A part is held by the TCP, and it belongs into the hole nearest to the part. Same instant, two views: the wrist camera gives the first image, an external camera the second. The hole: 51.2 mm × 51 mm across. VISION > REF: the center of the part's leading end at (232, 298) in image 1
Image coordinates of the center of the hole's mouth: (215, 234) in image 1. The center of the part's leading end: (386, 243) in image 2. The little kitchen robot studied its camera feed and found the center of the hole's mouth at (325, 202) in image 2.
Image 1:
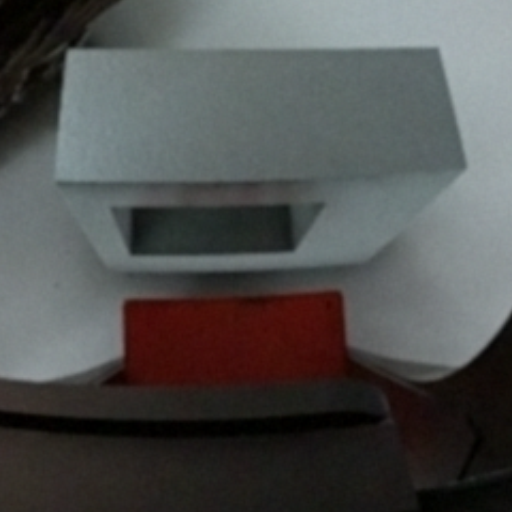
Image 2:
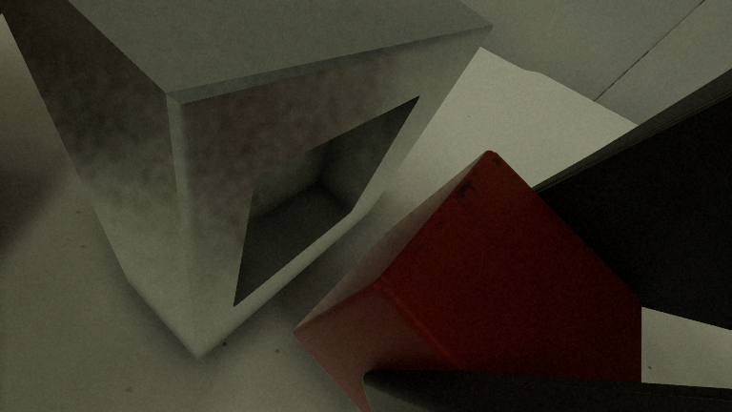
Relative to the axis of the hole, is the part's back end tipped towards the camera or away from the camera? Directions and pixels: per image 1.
away
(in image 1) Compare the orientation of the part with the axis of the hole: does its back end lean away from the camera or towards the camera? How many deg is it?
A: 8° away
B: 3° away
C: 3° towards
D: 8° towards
A
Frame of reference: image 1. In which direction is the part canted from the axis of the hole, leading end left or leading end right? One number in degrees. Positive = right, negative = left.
0
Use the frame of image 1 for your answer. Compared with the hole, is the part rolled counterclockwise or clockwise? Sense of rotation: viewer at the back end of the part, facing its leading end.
counterclockwise
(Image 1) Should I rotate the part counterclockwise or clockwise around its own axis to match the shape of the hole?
clockwise
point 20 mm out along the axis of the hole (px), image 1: (218, 306)
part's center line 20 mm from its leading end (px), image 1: (236, 372)
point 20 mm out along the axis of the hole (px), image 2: (384, 256)
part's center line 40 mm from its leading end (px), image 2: (497, 362)
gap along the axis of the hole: 18 mm
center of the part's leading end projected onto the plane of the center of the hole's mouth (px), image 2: (335, 197)
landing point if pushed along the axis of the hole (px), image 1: (229, 234)
